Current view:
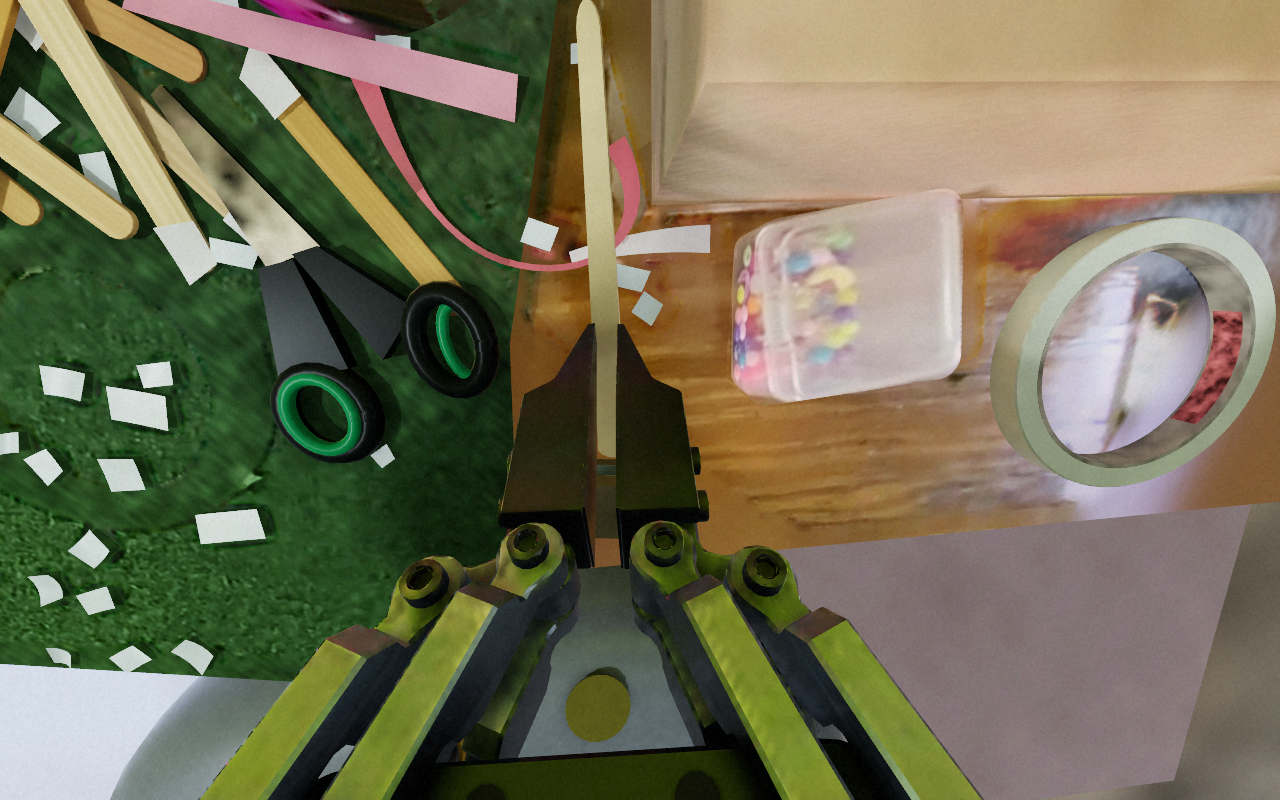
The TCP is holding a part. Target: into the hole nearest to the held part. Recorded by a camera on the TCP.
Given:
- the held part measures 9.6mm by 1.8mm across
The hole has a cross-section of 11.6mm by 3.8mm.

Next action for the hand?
Tilt the part's rear end 5.4 deg toward the camera, pivoting on its leading end. Move the part 4.5 mm left and 2.8 mm toward the camera. Then guide it straight in.
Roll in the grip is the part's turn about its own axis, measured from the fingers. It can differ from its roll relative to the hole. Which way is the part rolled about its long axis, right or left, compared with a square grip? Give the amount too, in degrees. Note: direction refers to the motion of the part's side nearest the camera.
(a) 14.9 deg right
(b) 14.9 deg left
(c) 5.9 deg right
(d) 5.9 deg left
d
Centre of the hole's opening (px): (600, 469)
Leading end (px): (613, 455)
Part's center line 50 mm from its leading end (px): (605, 318)
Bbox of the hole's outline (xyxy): [582, 464, 618, 475]
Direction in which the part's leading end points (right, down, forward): [0.00, 0.78, 0.63]
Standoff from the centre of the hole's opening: 3.1 mm
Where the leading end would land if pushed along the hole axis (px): (613, 461)
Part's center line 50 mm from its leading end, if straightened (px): (606, 328)
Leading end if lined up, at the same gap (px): (599, 464)
